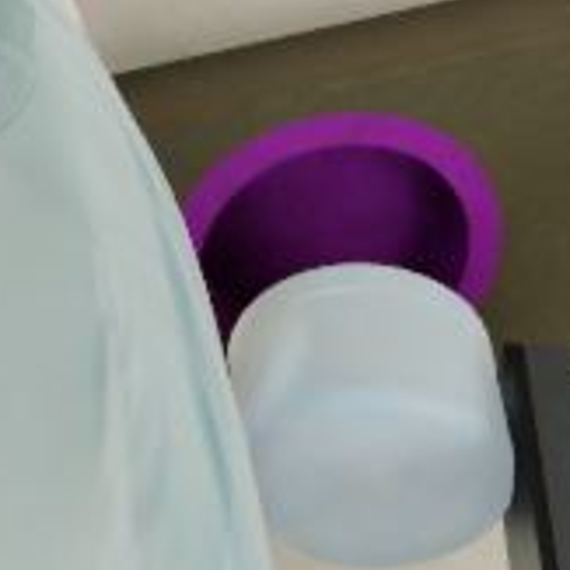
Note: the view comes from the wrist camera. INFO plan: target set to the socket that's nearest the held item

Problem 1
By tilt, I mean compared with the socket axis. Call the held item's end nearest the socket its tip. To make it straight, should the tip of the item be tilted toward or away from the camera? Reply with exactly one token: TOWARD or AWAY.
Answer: AWAY
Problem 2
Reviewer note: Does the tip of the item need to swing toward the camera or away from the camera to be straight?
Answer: The tip needs to swing 3° away from the camera.
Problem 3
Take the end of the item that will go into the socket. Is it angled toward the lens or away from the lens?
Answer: Toward the lens
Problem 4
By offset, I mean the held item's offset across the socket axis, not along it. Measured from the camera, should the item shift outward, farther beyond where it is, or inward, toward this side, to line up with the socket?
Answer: Inward
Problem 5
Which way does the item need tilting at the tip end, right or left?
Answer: Left
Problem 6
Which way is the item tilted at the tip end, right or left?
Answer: Right
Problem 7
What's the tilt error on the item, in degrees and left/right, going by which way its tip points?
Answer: 15° right
